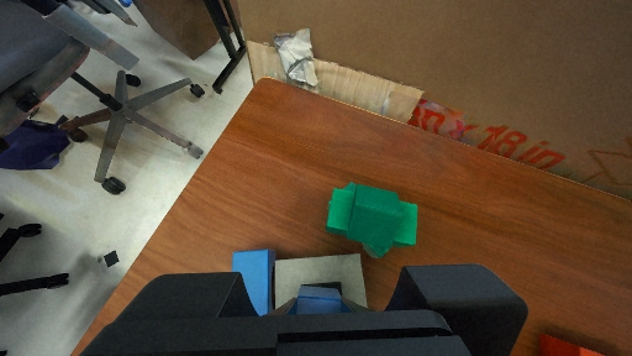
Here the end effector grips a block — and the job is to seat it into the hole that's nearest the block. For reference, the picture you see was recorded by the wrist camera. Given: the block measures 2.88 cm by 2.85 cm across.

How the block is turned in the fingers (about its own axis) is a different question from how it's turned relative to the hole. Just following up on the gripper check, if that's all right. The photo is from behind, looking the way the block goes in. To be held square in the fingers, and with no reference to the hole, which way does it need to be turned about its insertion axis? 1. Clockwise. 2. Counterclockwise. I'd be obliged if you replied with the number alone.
2

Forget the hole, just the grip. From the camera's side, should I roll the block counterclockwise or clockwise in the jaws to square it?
counterclockwise

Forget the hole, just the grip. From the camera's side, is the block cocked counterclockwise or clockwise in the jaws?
clockwise

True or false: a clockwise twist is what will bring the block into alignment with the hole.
False

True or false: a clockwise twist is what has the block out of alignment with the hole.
True

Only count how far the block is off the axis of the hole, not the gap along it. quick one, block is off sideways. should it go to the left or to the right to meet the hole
to the right

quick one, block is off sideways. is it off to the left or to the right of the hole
to the left

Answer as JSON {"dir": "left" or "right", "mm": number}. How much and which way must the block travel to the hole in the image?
{"dir": "right", "mm": 3.9}
